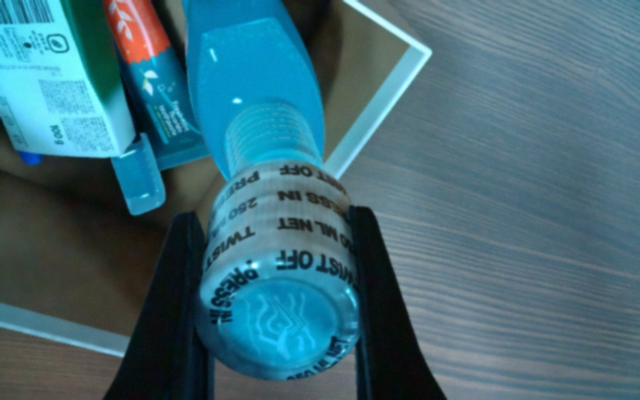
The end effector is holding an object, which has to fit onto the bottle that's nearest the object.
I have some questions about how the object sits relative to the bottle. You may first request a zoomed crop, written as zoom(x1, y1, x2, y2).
zoom(150, 10, 540, 400)
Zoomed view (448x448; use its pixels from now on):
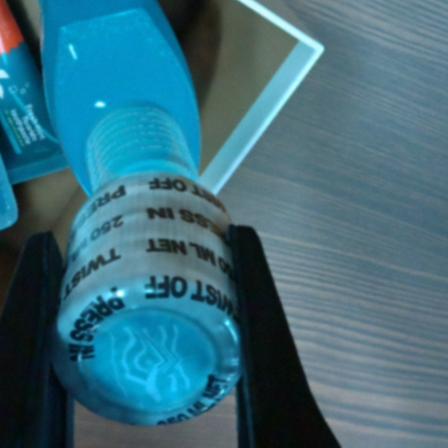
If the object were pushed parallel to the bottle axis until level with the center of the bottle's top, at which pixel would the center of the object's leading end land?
[140, 188]
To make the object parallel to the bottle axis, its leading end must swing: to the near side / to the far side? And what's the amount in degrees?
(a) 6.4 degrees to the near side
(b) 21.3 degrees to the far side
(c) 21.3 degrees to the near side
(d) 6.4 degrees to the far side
a
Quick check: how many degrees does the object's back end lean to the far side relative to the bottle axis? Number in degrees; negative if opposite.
-6.4
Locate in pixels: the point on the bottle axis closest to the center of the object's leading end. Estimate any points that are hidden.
[164, 252]
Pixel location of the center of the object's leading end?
[153, 235]
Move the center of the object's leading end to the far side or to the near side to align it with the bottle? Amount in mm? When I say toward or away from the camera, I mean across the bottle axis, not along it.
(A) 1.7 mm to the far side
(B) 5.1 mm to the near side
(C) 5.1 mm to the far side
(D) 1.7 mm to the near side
C
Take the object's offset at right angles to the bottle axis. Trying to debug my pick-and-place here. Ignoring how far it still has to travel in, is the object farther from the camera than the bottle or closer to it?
Closer
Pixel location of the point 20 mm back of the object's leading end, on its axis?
[150, 297]
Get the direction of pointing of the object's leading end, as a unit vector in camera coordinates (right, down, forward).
[-0.03, -0.53, 0.85]
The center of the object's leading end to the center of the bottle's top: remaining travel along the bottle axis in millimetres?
17.2 mm
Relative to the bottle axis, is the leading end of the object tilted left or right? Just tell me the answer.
Right
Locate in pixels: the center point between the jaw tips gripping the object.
[151, 248]
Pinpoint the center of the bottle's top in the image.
[151, 204]
